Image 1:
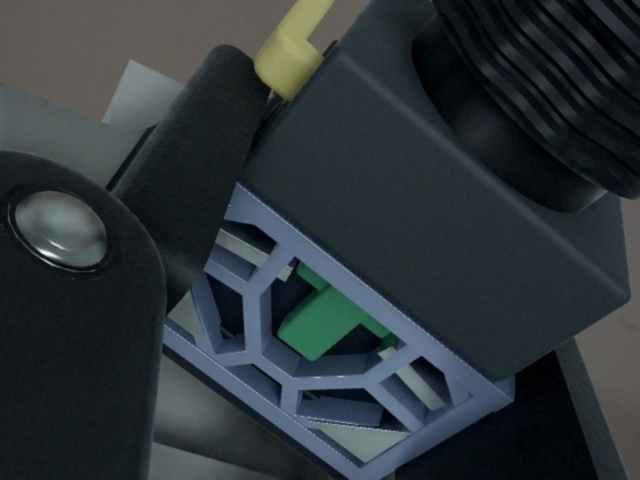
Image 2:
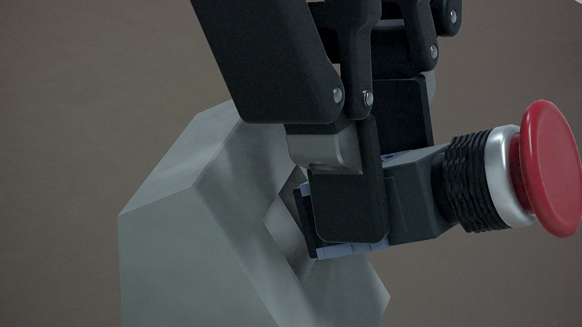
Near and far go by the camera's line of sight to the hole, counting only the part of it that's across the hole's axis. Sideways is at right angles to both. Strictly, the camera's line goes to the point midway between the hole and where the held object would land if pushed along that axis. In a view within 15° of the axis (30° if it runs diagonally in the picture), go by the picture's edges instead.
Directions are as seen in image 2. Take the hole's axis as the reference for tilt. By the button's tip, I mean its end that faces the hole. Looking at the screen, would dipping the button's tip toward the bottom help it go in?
Yes
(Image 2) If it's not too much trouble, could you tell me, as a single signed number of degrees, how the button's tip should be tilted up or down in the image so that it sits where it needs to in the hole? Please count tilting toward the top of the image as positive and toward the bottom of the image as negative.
-8°
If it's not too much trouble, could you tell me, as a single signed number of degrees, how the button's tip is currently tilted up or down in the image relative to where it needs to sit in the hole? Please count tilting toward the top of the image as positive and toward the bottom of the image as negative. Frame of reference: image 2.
+8°
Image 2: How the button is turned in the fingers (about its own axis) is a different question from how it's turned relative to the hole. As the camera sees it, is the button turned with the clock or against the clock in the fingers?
with
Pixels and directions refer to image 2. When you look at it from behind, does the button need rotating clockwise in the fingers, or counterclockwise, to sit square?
counterclockwise
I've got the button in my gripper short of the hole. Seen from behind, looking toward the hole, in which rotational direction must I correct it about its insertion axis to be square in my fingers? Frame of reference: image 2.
Counter-clockwise
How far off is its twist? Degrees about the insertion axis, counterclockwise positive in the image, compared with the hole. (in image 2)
-18
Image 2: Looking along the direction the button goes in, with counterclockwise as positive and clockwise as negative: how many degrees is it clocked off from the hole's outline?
-18°
